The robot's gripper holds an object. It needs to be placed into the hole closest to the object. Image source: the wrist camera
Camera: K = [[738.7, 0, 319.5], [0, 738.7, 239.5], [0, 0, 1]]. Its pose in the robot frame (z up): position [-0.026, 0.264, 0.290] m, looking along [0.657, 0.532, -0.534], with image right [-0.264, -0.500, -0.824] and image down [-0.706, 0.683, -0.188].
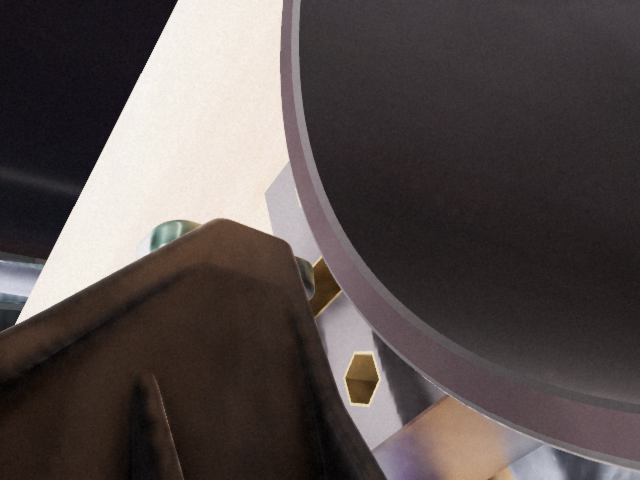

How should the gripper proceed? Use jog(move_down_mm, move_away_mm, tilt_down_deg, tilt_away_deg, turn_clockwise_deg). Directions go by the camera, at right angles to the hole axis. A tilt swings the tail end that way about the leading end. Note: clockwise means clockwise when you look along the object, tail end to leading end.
jog(-4.4, 2.9, 6, 2, -9)

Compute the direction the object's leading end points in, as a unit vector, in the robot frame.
[-0.04, 0.09, -0.99]

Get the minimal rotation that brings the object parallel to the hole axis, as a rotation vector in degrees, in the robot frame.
[-5, -2, 0]

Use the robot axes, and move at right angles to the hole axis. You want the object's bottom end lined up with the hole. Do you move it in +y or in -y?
-y

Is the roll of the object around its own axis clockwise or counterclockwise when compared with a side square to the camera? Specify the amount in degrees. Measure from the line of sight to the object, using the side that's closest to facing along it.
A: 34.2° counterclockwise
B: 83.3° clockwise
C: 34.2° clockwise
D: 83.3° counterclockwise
A

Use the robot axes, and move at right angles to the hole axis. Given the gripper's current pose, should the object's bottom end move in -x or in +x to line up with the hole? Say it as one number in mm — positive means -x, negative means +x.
-5.1

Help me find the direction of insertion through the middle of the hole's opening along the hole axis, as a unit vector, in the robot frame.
[0.00, 0.00, -1.00]

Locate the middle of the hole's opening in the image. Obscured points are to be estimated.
(332, 271)

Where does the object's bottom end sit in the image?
(300, 294)

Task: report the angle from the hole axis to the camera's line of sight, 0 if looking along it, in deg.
56.3°

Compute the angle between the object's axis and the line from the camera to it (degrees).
56.6°

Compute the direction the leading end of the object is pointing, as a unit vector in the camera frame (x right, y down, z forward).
[0.78, 0.28, 0.55]

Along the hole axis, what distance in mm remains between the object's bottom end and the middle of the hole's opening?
6.9 mm

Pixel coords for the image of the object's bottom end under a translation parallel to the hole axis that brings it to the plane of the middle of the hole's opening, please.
(337, 301)

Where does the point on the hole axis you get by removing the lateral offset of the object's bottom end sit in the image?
(296, 264)
